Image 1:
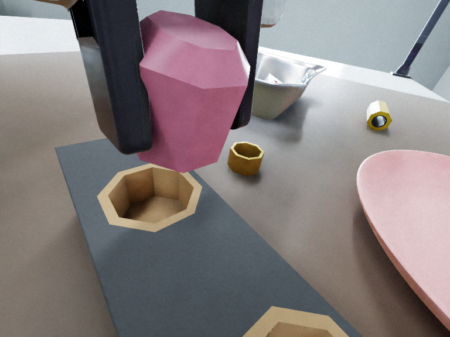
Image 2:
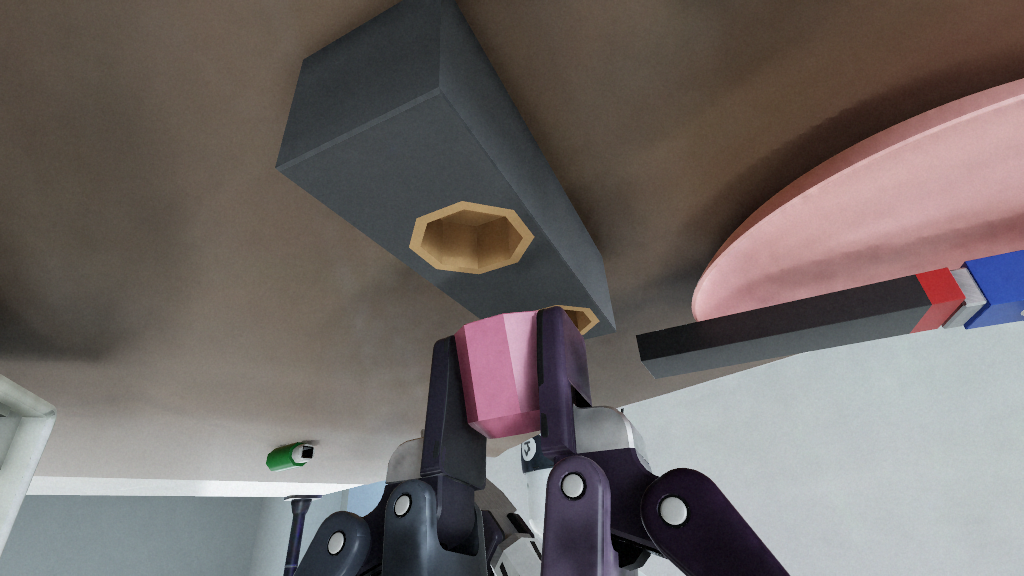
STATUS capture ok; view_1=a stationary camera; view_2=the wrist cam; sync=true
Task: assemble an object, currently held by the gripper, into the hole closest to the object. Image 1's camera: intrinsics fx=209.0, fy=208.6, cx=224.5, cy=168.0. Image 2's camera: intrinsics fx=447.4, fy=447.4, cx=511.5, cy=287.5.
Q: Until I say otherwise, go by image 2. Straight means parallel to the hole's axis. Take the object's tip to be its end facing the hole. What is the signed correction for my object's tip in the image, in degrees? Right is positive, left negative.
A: 7°

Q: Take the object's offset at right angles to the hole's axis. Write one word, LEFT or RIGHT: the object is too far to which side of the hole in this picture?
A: RIGHT

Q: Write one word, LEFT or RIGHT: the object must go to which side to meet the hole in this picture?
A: LEFT

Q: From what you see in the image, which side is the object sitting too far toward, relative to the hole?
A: The right

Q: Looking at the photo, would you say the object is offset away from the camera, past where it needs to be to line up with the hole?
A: Yes

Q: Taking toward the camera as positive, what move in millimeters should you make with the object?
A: 4 mm

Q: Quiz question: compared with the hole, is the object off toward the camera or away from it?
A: Away from it

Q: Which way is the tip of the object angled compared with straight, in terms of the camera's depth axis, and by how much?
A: Toward the camera, 13°

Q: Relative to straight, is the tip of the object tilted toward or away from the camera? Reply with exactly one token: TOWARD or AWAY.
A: TOWARD
